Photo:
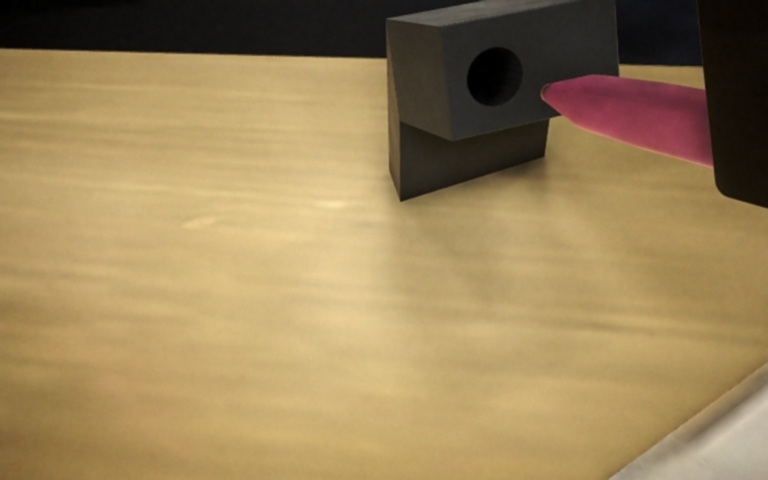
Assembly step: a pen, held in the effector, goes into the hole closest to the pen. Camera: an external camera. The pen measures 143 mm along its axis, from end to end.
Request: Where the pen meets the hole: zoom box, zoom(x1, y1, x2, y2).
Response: zoom(340, 0, 680, 340)
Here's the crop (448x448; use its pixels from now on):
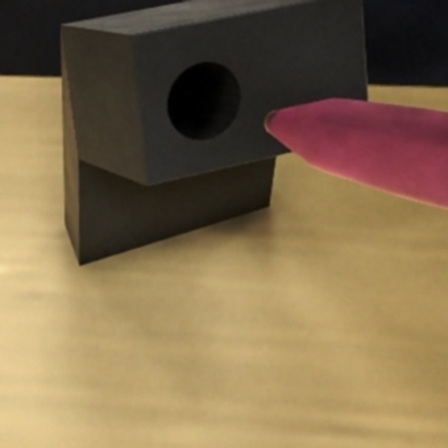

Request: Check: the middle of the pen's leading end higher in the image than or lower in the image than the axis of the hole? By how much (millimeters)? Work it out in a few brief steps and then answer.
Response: Leading end at [271, 121], hole at [204, 101]
Gap along the axis ≈ 20.2 mm
Pushed straight in, it lands at [202, 104]
Its miss has a component of 3.8 px toward the bottom of the picture
Scale that way ≈ 6.84 px/mm
Offset = 3.8 / 6.84 = 0.6 mm
So: 0.6 mm lower

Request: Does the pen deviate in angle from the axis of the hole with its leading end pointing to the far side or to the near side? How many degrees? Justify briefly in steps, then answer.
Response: If it were straight, the pen would be seen about 31° from end-on
It's seen about 35° from end-on
Its tail end leans 35 - 31 = 4° to the far side, so its leading end points to the near side
So: 4° to the near side

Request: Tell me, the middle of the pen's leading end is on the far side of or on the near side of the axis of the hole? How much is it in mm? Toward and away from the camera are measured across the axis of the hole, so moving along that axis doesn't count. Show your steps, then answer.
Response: Leading end at [271, 121], hole at [204, 101]
Gap along the axis ≈ 20.2 mm
Pushed straight in, it lands at [202, 104]
Its miss has a component of 1.2 px to the near side
Scale that way ≈ 5.94 px/mm
Offset = 1.2 / 5.94 = 0.2 mm
So: 0.2 mm to the near side
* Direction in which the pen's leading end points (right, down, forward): [-0.43, -0.26, 0.87]
